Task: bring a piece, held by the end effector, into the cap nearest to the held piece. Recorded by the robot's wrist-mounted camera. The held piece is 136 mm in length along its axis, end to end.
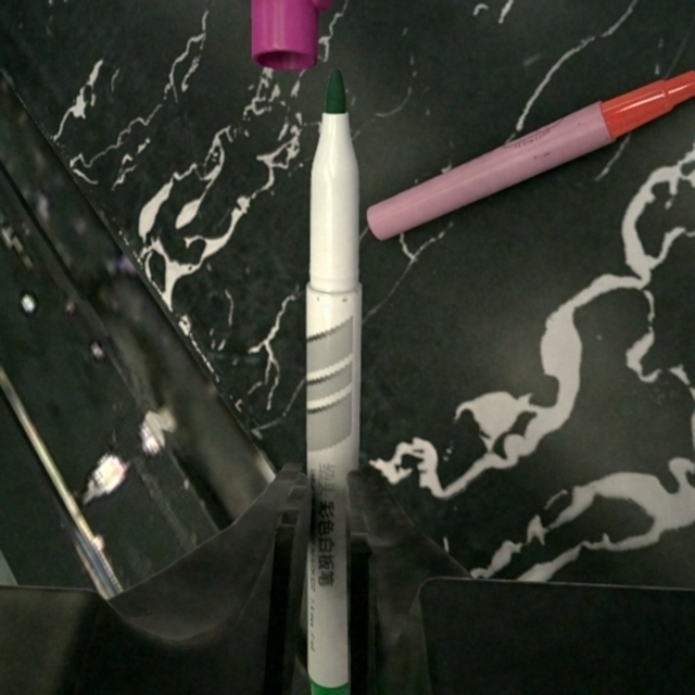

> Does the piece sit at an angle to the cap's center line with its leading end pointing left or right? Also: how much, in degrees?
Left, 1.3 degrees
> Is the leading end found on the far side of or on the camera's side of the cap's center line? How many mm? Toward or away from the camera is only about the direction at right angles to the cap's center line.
Camera's side, 4.1 mm
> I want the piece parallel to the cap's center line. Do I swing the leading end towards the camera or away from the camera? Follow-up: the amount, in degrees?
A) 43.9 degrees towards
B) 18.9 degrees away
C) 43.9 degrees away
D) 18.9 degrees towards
B
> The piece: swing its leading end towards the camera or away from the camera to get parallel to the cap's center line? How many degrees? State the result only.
Away, 18.9 degrees
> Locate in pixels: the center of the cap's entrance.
(285, 60)
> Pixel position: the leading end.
(335, 68)
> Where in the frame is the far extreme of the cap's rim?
(285, 69)
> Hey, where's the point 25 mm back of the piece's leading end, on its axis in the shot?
(334, 223)
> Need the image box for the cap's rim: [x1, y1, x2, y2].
[256, 51, 313, 69]
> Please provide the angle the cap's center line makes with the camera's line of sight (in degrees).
72.7 degrees
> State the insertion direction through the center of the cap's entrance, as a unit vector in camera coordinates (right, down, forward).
[0.02, -1.00, -0.07]
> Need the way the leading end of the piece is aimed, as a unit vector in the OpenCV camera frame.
[0.01, -0.92, -0.39]
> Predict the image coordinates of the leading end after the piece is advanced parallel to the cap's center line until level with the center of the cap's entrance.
(336, 54)
